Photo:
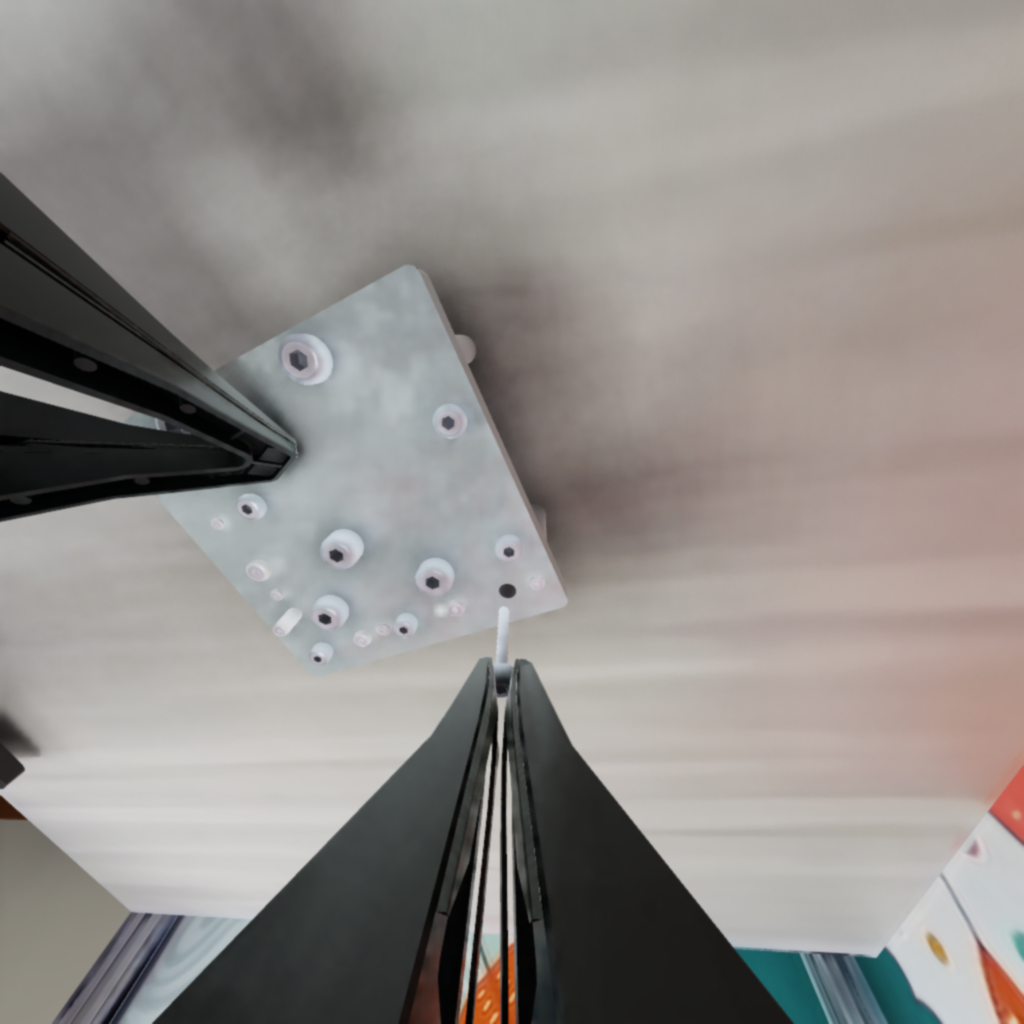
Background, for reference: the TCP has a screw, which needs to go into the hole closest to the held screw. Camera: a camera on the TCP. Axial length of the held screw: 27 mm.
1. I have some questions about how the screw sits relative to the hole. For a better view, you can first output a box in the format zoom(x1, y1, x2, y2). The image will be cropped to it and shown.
zoom(390, 510, 590, 710)
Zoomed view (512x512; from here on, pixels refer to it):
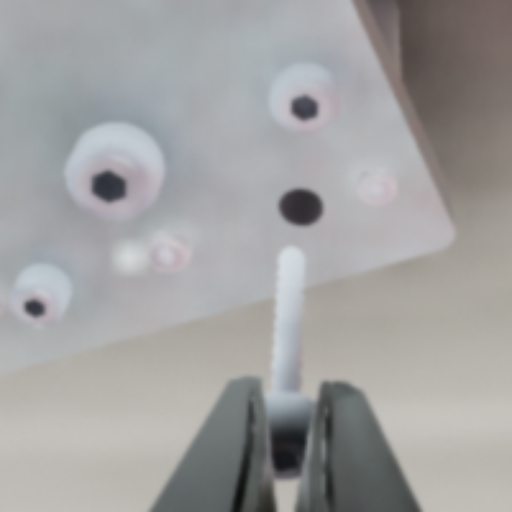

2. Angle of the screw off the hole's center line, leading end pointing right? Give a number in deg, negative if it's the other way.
-3

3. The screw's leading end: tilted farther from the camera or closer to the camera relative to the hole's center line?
Closer

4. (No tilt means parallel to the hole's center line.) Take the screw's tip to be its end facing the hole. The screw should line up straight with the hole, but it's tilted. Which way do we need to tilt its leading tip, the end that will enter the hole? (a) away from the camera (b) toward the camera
a

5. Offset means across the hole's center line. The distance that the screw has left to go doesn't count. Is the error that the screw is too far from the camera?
No

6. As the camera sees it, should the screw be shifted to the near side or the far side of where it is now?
the far side
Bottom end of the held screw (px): (292, 255)
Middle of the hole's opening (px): (301, 207)
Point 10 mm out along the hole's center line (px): (295, 255)
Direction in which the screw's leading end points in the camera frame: [0.01, -0.50, 0.87]
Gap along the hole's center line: 15.2 mm
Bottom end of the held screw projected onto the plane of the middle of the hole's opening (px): (301, 181)
